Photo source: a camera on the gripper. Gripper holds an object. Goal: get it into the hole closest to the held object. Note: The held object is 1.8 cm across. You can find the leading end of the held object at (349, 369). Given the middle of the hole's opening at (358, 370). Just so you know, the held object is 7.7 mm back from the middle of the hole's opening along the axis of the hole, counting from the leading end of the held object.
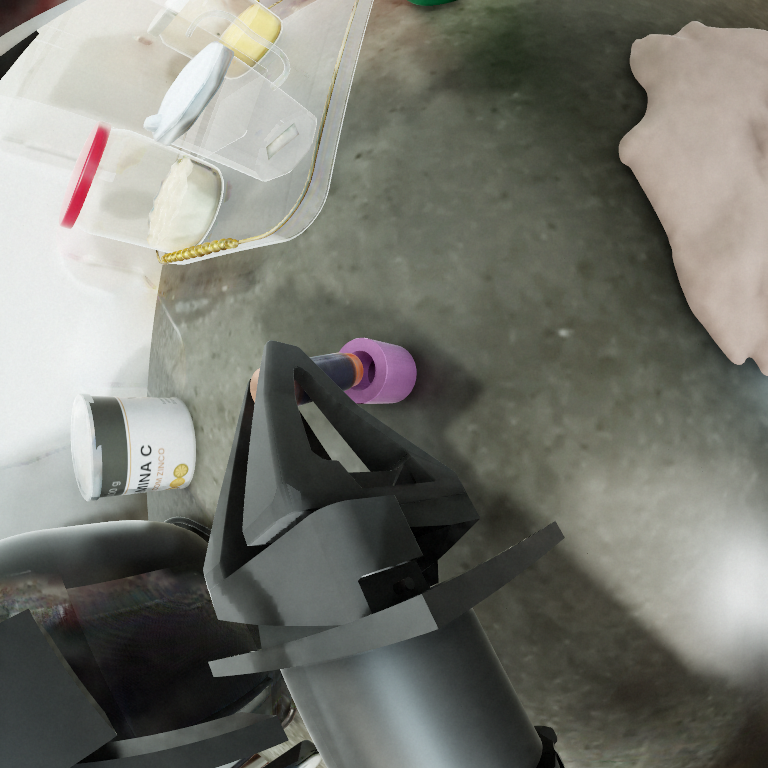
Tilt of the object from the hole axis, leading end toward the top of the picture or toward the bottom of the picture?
Up
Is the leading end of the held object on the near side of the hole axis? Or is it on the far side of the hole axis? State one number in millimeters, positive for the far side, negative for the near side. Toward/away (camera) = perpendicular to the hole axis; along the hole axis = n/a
0.1
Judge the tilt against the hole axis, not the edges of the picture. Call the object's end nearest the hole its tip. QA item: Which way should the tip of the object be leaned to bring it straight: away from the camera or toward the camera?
The tip should be leaned 6.8° toward the camera.
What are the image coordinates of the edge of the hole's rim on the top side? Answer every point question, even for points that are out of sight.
(360, 350)
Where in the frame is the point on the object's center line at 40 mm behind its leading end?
(295, 382)
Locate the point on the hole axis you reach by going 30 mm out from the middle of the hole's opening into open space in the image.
(317, 366)
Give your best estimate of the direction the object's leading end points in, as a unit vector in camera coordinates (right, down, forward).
[0.44, -0.16, 0.88]
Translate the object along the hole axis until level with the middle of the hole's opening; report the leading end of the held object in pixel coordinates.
(358, 370)
